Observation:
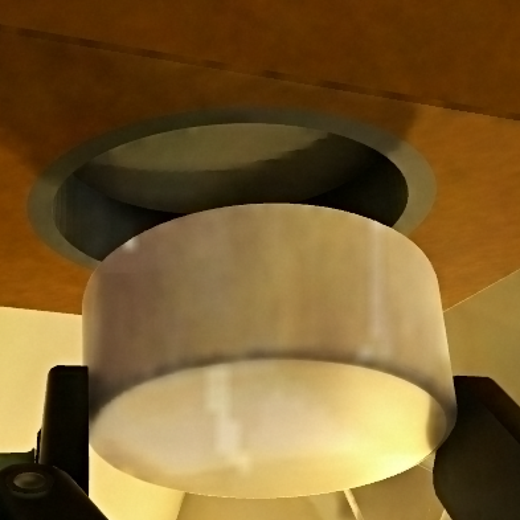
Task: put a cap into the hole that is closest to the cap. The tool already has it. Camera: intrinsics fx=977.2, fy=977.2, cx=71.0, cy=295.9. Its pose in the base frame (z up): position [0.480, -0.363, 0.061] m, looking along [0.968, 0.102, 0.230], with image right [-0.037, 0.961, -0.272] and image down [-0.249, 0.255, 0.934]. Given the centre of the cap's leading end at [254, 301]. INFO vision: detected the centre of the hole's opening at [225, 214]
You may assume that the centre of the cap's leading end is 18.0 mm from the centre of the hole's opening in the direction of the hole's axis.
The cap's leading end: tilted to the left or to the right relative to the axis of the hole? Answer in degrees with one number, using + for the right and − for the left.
-1
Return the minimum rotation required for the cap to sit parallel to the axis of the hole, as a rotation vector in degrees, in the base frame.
[-1, 9, -3]
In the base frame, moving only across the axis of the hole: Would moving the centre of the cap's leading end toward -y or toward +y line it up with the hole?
-y
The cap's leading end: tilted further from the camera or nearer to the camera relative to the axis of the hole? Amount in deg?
10° further
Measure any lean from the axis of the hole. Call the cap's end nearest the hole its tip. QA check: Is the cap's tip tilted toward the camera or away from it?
The tip is tilted 10° away from the camera.
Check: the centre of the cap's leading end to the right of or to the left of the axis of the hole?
right
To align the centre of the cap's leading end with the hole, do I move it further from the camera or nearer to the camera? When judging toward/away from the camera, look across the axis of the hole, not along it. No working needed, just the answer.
further
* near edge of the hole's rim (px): [219, 124]
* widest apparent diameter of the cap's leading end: 353 px
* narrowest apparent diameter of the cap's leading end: 177 px
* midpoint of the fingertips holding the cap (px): [259, 411]
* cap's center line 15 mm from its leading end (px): [260, 376]
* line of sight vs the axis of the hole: 64°
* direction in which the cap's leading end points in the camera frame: [0.03, -0.86, 0.51]
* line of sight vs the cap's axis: 59°
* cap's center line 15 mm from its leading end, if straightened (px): [258, 381]
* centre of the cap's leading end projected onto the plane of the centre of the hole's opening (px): [249, 210]
